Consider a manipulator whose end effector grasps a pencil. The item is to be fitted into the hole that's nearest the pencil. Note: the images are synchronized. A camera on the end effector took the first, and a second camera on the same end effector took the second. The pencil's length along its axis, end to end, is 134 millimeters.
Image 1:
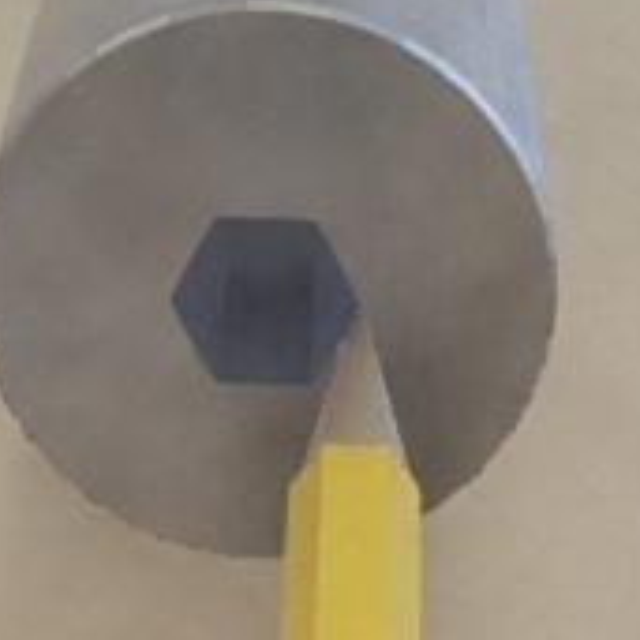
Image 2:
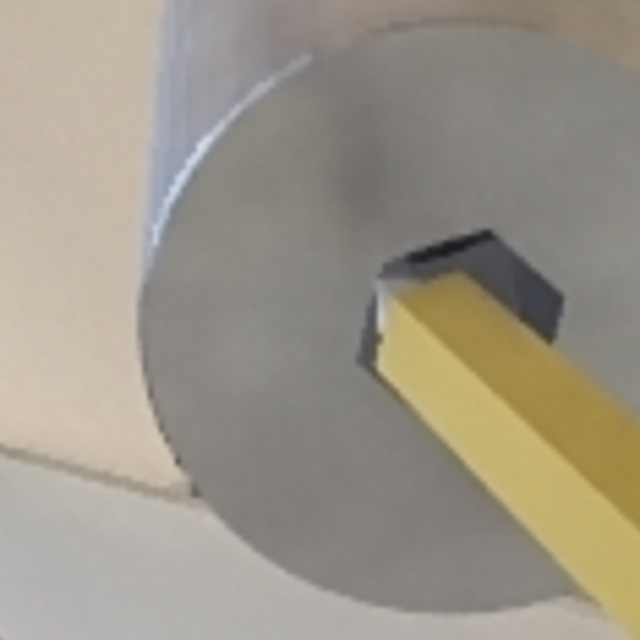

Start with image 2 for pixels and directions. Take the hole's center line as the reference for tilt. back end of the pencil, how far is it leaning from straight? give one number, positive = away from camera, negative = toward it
-8.0°
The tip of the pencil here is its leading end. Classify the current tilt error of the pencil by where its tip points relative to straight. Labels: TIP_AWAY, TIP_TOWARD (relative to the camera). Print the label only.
TIP_AWAY
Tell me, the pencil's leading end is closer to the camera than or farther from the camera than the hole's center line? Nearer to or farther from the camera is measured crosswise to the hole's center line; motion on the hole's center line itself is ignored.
Closer
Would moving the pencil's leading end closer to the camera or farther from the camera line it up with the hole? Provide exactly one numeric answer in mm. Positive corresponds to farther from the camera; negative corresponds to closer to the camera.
4.5
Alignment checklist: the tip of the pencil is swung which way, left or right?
left
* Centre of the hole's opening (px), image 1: [264, 303]
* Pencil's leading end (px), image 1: [359, 319]
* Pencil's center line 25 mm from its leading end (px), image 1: [351, 593]
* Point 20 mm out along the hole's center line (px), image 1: [255, 446]
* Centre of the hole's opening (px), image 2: [460, 329]
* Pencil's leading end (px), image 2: [382, 284]
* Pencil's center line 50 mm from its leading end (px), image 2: [611, 499]
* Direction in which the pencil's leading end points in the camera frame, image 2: [-0.22, -0.22, 0.95]
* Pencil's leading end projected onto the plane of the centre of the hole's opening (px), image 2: [381, 267]
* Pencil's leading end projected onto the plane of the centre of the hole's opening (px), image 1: [359, 301]
